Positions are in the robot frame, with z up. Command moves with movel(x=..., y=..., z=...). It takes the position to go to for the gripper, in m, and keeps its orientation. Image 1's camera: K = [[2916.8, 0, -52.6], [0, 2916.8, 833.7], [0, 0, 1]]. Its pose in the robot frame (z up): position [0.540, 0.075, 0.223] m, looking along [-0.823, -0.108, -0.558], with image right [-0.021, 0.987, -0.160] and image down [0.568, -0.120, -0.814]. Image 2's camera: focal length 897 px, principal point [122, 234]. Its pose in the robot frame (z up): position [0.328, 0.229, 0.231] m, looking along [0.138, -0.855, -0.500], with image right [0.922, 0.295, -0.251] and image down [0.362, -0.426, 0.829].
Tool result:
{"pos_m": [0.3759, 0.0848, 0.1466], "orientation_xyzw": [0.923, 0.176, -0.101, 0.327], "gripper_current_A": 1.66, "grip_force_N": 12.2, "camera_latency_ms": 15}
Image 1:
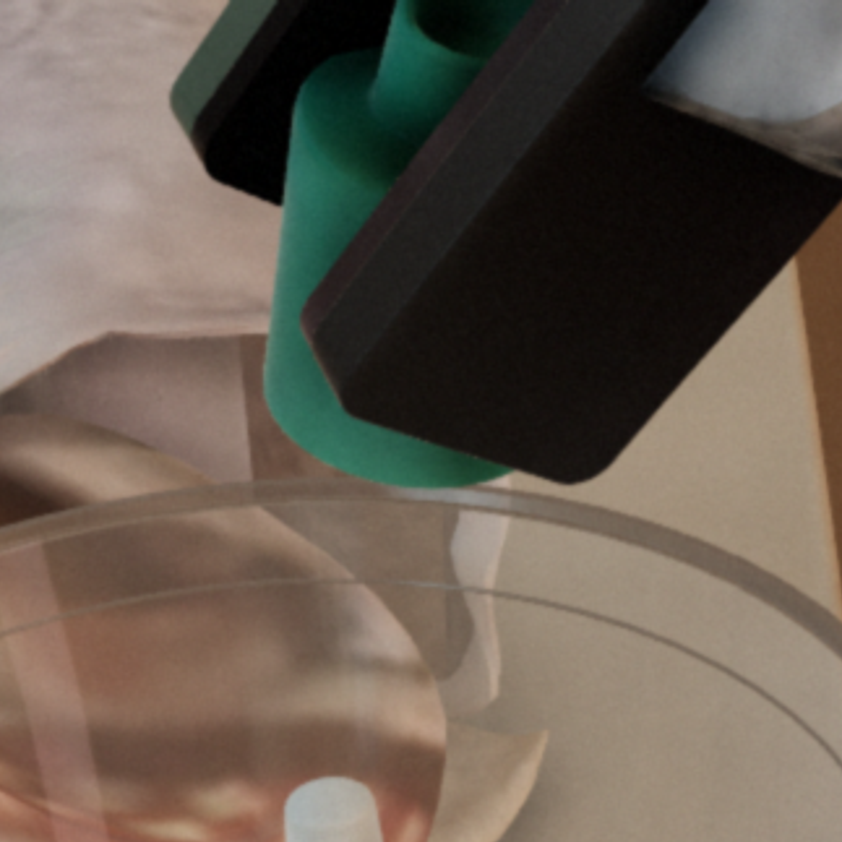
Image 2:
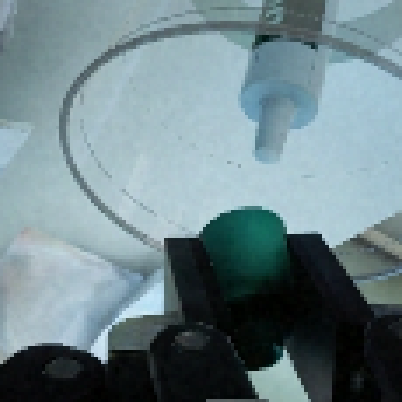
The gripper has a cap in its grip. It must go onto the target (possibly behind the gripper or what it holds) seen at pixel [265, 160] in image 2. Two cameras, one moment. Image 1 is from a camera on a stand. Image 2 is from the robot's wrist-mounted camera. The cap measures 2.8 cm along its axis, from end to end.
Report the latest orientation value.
[0.923, 0.176, -0.101, 0.327]
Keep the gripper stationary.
movel(x=0.3759, y=0.0848, z=0.1466)
